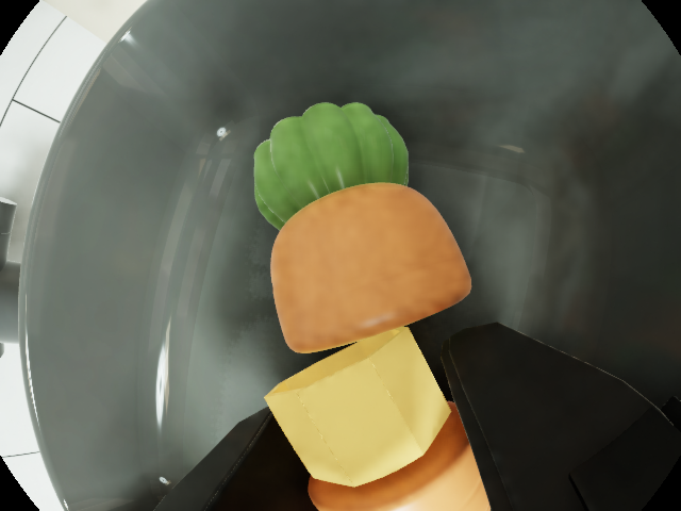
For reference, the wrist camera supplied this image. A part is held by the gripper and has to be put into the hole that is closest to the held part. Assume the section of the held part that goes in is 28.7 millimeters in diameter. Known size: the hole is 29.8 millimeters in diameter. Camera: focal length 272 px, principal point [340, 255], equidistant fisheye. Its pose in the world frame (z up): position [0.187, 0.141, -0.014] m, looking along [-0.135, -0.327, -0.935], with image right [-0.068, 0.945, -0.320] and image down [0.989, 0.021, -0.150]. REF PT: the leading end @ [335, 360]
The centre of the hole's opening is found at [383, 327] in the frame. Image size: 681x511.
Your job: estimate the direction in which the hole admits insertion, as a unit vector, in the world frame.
[-0.92, -0.39, -0.01]
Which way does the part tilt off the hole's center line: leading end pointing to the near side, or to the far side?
near side
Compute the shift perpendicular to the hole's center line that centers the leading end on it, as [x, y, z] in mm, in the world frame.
[-4.1, 9.8, -1.5]
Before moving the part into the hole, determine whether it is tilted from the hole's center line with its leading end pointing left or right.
left
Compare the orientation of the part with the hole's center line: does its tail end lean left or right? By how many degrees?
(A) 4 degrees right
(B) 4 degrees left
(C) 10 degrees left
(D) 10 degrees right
D
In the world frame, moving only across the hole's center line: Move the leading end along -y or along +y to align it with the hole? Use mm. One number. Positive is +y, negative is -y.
10
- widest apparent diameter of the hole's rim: 163 px
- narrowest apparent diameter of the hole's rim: 7 px
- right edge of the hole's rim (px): [455, 300]
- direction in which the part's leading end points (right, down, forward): [-0.46, -0.86, 0.22]
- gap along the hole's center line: 3 mm
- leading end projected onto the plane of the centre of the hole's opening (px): [330, 344]
